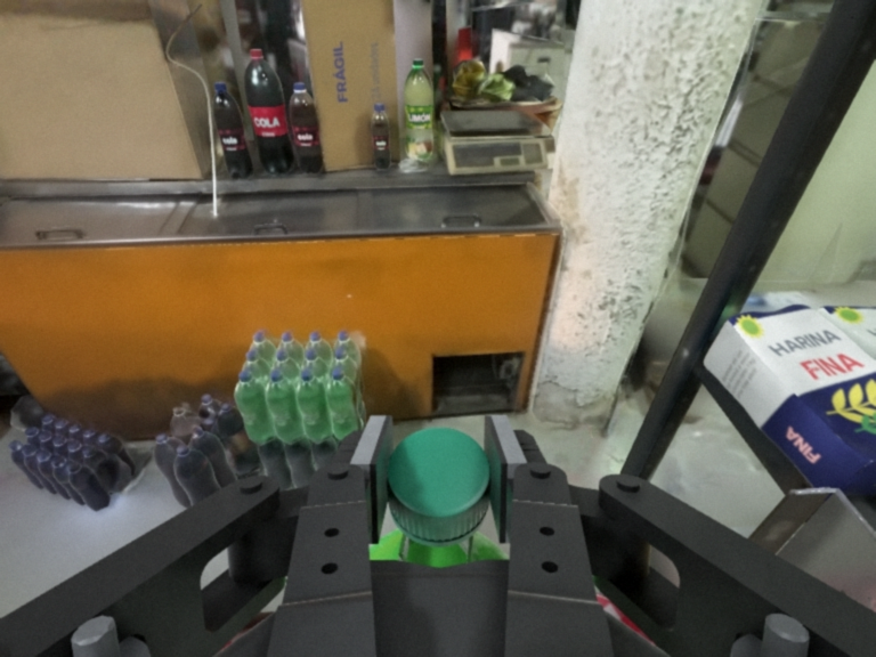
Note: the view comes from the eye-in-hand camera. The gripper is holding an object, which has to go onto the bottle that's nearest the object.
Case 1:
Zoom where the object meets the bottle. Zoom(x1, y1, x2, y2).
zoom(330, 390, 530, 590)
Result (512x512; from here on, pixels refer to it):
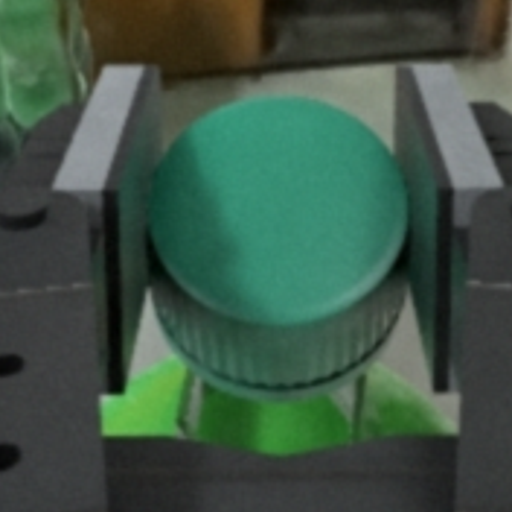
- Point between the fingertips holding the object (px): (278, 158)
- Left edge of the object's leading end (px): (150, 271)
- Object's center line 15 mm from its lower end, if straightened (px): (280, 198)
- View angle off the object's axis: 30°
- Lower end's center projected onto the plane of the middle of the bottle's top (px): (275, 375)
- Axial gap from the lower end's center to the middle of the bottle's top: 23.9 mm
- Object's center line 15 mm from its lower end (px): (278, 203)
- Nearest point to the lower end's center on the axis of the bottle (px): (275, 296)
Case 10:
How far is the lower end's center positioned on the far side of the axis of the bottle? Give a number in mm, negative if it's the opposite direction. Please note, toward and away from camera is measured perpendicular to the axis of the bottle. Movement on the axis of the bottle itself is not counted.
3.0
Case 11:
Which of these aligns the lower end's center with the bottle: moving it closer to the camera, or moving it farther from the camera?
Closer
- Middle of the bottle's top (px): (272, 397)
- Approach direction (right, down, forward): [-0.01, 0.79, 0.61]
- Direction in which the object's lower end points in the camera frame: [0.00, 0.77, 0.64]
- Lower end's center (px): (278, 274)
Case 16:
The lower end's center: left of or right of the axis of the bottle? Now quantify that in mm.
Right, 0.3 mm
